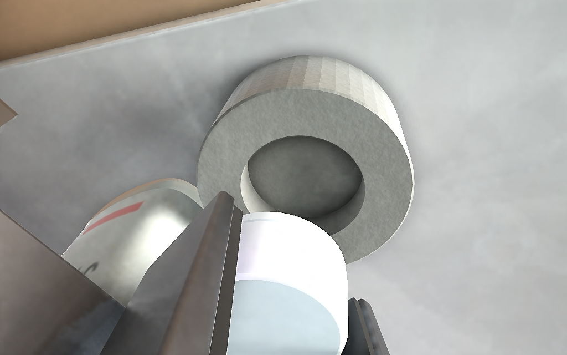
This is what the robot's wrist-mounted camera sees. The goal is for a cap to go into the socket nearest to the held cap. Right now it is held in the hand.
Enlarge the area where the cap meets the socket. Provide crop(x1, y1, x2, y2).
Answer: crop(110, 75, 390, 355)
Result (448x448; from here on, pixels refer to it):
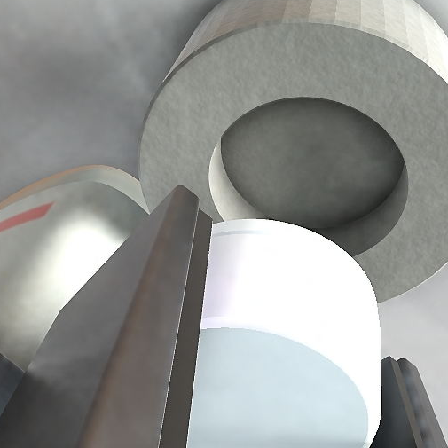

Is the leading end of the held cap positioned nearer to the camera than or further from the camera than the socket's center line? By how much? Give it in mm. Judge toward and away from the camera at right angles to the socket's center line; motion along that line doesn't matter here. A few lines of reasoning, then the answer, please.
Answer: Leading end at (262, 310), socket at (307, 187)
Gap along the axis ≈ 28.4 mm
Pushed straight in, it lands at (281, 209)
Its miss has a component of 25.9 px further from the camera
Scale that way ≈ 4.11 px/mm
Offset = 25.9 / 4.11 = 6.3 mm
=> 6.3 mm further

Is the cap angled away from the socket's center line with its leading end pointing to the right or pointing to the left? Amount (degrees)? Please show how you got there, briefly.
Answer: Leading end at (262, 310)
20 mm back along its center line: (244, 413)
If it were straight, that would be at (243, 414)
The difference has a component of 0.6 px to the right
At about 7.24 px/mm, that's 0.6 / 7.24 = 0.1 mm
Its rear end leans asin(0.1 / 20) = 0° that way
=> 0°

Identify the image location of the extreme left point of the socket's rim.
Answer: (208, 171)

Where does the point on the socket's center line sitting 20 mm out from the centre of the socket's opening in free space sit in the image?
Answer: (298, 252)

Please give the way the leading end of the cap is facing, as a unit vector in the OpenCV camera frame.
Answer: [0.11, -0.52, 0.85]

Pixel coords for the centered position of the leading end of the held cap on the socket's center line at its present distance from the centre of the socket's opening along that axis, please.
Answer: (293, 286)
